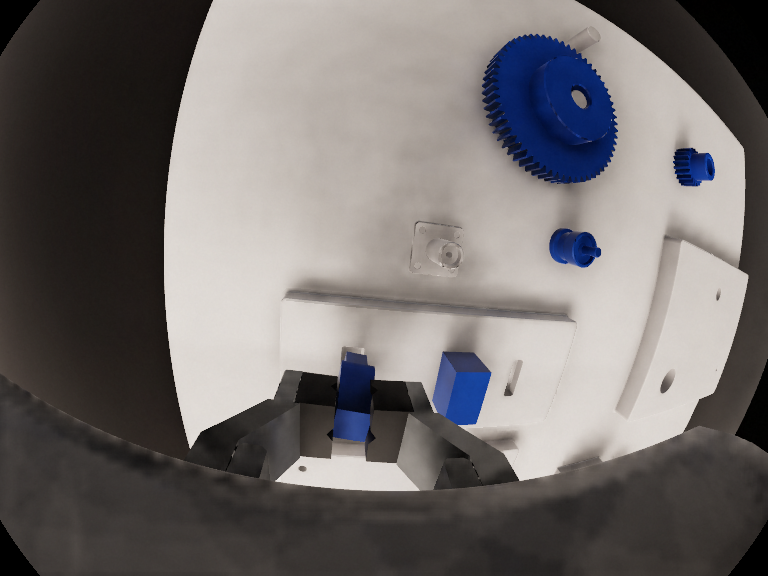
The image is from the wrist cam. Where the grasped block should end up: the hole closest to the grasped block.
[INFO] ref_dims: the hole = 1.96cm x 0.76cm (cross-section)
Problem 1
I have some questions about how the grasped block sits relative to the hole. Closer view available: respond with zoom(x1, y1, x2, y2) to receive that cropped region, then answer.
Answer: zoom(270, 270, 420, 420)
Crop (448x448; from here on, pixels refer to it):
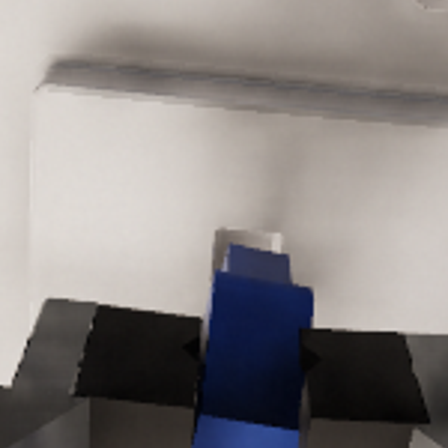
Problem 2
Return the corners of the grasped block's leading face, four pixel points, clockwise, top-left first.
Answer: [228, 242], [289, 254], [253, 392], [196, 381]
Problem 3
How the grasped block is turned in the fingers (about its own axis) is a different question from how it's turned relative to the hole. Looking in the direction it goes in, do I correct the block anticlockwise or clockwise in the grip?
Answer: anticlockwise
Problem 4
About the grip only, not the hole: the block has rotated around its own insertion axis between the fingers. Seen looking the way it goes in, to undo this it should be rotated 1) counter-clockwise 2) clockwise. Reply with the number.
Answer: 1
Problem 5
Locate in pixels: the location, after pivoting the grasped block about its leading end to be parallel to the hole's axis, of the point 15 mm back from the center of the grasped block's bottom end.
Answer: [243, 397]
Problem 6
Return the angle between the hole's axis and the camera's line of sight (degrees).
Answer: 29
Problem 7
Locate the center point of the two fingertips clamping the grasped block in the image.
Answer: [242, 372]
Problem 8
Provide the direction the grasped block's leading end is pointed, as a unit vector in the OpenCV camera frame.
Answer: [-0.10, -0.23, 0.97]
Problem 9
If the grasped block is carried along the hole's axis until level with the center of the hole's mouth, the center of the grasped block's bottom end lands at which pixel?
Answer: [241, 294]
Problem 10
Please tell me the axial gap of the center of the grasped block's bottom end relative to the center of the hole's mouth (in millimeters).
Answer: 6.3
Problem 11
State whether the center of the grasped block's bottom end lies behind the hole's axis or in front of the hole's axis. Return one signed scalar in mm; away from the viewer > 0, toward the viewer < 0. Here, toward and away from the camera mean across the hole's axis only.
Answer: -1.6
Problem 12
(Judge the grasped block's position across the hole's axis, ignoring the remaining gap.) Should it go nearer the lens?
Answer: No
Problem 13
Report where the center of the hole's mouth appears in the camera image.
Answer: [241, 306]
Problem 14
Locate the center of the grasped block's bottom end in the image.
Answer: [241, 320]
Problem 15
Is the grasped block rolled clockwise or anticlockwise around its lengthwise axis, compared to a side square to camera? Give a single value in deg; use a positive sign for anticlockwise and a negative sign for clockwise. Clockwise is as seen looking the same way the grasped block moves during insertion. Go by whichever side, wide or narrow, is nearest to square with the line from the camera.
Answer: -12
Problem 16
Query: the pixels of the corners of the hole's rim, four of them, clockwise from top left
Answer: [215, 228], [282, 233], [266, 377], [203, 373]
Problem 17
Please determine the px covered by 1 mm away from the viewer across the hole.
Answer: 7.4
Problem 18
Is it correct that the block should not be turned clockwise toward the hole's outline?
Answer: Yes
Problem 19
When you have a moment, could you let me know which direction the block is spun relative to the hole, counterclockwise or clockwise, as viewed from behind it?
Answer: Clockwise
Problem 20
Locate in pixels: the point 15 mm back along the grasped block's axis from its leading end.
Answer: [241, 397]
